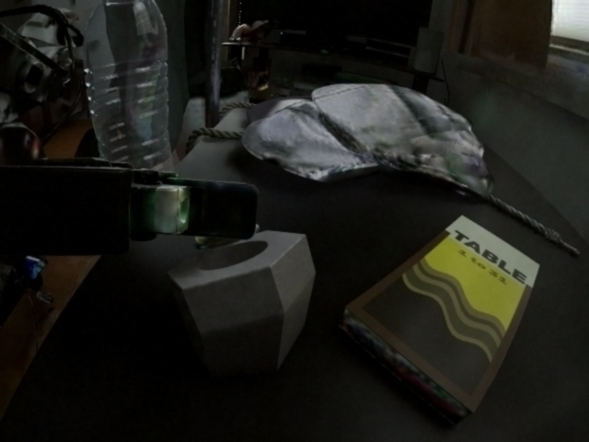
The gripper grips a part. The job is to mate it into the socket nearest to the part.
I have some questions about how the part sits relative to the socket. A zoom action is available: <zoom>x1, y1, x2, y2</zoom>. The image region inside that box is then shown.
<zoom>170, 170, 310, 310</zoom>
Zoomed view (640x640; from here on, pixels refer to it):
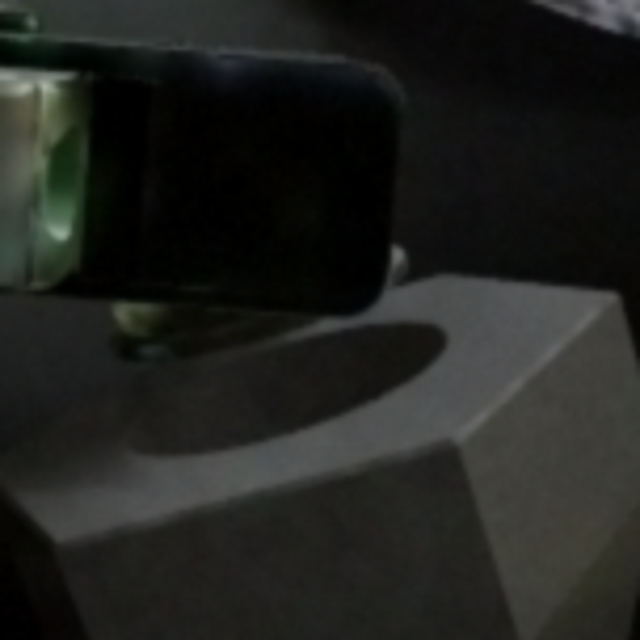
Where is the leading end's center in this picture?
[260, 311]
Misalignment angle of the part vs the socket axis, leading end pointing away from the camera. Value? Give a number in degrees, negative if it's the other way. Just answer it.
0
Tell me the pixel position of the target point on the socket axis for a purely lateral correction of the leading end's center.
[261, 317]
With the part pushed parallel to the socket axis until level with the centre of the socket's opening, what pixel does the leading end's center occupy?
[282, 377]
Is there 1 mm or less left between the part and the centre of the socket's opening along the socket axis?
No
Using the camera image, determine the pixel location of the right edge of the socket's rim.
[444, 330]
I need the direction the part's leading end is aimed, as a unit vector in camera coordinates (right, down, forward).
[0.23, 0.95, 0.20]
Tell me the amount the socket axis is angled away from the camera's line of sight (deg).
75 degrees
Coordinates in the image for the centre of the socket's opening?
[283, 384]
